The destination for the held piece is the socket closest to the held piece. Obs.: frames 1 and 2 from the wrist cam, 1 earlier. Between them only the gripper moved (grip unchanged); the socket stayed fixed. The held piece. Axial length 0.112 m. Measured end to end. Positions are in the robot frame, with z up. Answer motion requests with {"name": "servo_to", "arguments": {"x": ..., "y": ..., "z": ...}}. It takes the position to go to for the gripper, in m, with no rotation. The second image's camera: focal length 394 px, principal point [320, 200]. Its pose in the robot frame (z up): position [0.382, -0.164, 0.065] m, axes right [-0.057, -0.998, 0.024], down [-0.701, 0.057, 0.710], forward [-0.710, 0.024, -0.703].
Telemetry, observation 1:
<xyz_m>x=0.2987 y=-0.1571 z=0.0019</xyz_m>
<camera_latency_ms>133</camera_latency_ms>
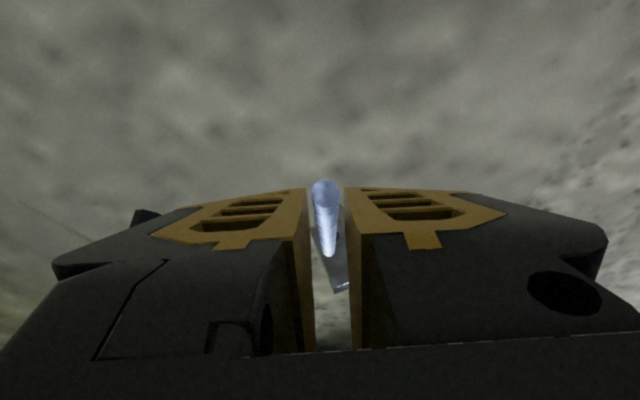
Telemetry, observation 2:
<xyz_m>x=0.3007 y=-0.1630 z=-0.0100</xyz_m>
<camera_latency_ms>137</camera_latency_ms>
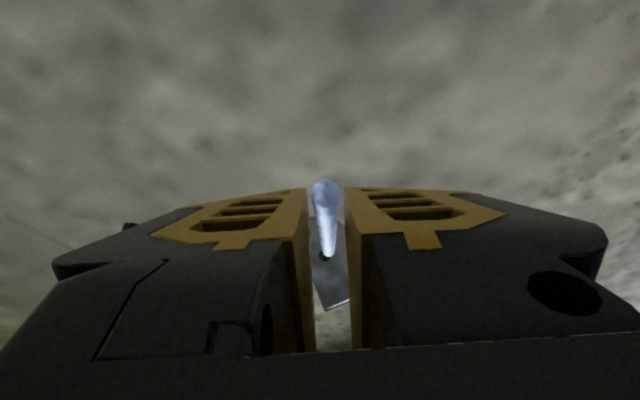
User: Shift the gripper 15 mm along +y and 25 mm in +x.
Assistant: {"name": "servo_to", "arguments": {"x": 0.3257, "y": -0.1480, "z": -0.0100}}

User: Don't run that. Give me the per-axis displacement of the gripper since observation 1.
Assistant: x=0.0020 y=-0.0059 z=-0.0119

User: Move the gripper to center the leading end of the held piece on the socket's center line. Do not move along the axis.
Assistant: {"name": "servo_to", "arguments": {"x": 0.3020, "y": -0.1602, "z": -0.0124}}
